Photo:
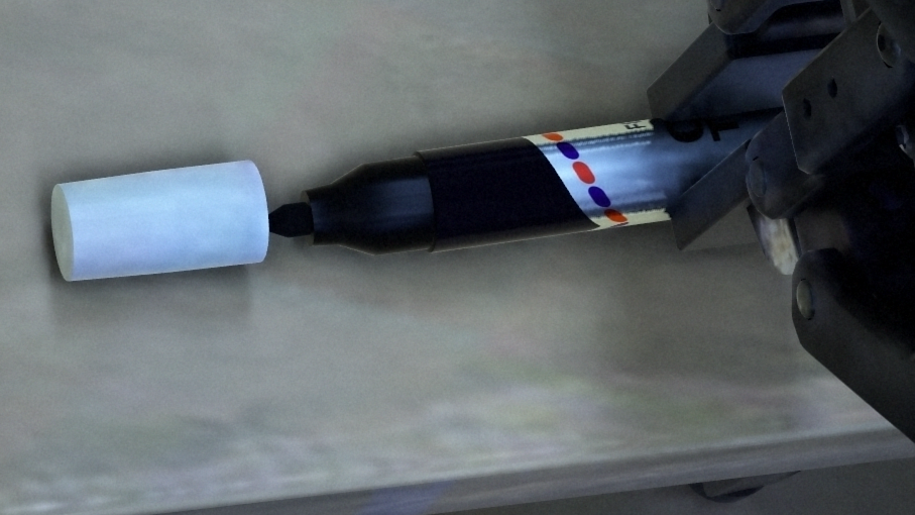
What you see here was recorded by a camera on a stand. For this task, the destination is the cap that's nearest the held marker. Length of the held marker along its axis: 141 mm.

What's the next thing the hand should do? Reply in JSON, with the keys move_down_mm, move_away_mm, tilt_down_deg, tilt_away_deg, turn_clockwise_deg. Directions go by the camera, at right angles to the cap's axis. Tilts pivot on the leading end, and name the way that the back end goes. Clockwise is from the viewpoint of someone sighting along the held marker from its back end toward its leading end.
{"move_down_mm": -2.0, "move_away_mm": -1.2, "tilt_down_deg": 1, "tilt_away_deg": 4, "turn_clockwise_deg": 0}
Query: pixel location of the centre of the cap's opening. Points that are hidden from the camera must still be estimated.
[254, 211]
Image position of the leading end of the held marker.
[262, 224]
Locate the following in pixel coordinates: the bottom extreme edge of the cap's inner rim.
[259, 261]
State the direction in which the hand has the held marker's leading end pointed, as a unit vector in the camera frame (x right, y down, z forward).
[-0.95, 0.13, -0.27]
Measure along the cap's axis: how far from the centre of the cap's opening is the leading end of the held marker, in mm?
1.4 mm
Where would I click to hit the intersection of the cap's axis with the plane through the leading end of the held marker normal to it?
[263, 210]
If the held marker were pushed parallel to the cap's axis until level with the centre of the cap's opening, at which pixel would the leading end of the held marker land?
[253, 225]
